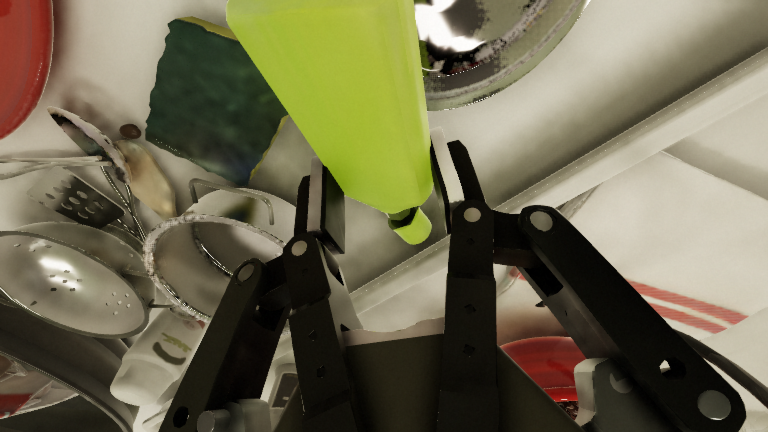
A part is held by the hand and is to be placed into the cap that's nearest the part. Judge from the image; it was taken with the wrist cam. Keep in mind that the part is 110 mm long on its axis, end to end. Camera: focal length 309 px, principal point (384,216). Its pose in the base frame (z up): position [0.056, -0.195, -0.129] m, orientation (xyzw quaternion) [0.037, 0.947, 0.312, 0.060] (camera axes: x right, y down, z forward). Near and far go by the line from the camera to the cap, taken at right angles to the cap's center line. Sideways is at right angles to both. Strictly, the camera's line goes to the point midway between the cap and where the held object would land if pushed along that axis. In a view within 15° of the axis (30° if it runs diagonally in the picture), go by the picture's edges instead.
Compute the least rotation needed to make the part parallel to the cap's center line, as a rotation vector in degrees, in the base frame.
[14, 12, 20]
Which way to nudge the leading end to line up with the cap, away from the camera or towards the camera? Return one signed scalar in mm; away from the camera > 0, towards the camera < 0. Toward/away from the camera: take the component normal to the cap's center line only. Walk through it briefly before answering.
Leading end at (397,208), cap at (403,215)
Gap along the axis ≈ 6.0 mm
Pushed straight in, it lands at (403,214)
Its miss has a component of 0.1 px away from the camera
Scale that way ≈ 1.19 px/mm
Offset = 0.1 / 1.19 = 0.1 mm
Answer: -0.1
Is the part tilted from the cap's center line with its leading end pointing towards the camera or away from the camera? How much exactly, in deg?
Away, 25°
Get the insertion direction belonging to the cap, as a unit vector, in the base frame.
[-0.45, 0.87, -0.21]
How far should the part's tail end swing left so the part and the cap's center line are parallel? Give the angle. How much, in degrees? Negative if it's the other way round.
10
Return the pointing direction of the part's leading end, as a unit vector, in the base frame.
[-0.07, 0.87, -0.48]
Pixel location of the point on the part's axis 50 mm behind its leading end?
(375,152)
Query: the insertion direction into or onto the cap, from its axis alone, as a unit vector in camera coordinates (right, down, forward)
[0.56, 0.56, 0.62]
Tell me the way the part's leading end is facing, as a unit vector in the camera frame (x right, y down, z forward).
[0.21, 0.41, 0.89]
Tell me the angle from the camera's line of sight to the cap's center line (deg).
50°
